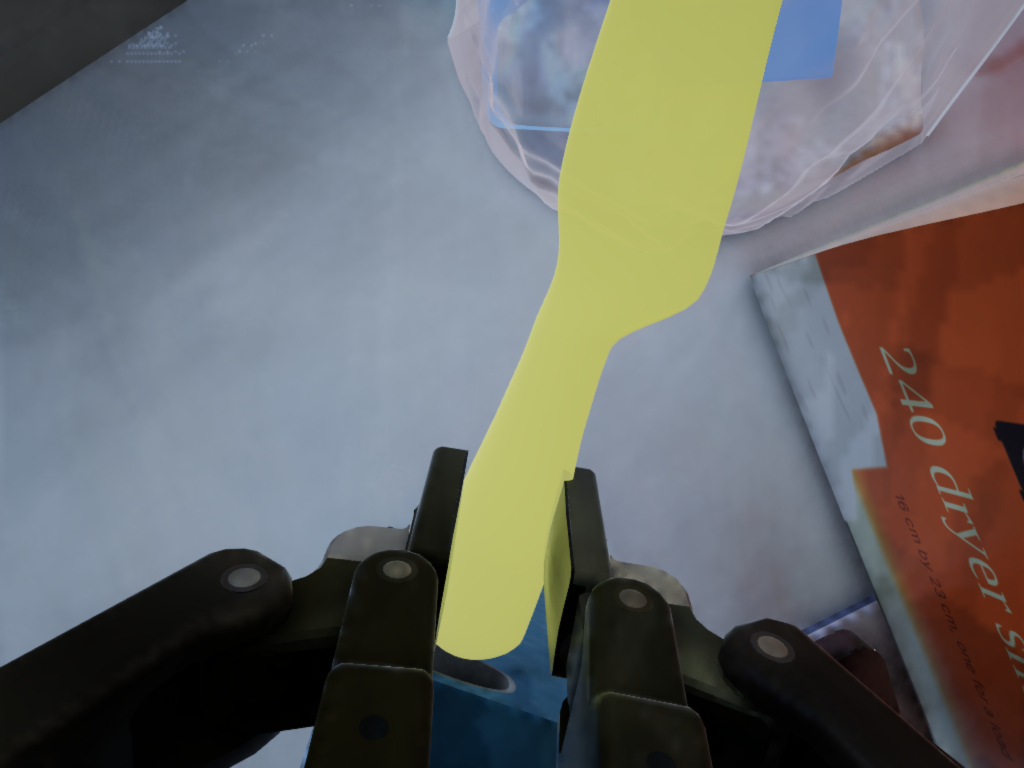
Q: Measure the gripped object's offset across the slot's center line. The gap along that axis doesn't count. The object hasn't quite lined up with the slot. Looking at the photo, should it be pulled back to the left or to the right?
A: It should be pulled back to the left.

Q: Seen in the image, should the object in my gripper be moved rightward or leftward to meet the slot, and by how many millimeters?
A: Leftward, 2 mm

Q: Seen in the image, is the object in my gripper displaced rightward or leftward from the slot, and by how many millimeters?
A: Rightward, 2 mm

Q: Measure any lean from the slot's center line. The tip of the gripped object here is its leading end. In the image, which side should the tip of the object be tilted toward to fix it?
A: Left

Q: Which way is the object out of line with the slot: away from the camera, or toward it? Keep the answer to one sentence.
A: It is out of line away from the camera.

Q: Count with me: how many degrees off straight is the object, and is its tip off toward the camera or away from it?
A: 28 degrees, away from the camera.

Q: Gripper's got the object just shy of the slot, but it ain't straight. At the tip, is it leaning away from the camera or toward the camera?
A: Away
